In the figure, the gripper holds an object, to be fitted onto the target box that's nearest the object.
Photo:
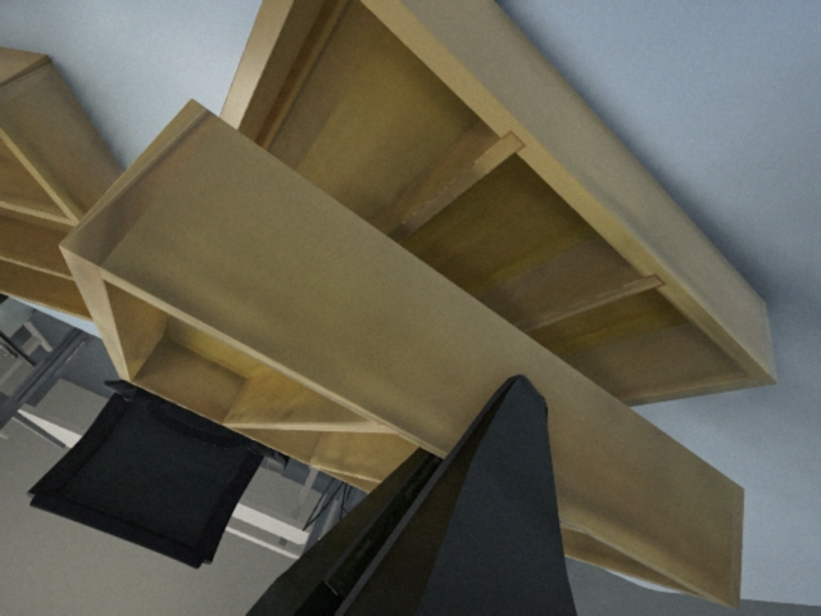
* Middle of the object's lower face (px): (362, 382)
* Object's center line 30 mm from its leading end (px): (338, 437)
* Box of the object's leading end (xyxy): [157, 96, 745, 488]
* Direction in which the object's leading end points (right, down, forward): [0.36, -0.83, 0.43]
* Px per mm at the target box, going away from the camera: 1.0
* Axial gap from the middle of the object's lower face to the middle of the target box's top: 23.1 mm
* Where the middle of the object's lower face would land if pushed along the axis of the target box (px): (378, 345)
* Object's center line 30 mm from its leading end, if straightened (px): (339, 436)
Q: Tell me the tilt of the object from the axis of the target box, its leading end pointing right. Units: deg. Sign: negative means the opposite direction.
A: 1
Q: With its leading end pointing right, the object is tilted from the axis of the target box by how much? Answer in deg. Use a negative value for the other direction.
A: 1
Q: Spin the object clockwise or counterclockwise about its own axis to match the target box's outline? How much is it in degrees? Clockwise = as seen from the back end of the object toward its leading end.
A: Clockwise, 1 degree
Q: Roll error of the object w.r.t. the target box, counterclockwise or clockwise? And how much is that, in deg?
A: Counterclockwise, 1 degree
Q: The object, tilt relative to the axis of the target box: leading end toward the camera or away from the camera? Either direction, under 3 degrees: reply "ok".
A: Toward
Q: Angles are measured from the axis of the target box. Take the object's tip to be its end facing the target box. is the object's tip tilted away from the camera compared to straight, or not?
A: no
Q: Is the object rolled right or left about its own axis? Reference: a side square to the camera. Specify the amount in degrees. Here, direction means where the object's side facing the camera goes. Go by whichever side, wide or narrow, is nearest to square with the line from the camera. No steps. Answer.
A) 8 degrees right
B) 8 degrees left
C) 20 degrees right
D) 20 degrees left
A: C
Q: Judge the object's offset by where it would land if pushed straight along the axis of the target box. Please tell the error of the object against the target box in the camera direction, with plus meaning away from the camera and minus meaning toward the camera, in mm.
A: +20.7 mm
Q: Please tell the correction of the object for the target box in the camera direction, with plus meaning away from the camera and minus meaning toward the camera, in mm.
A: -20.7 mm
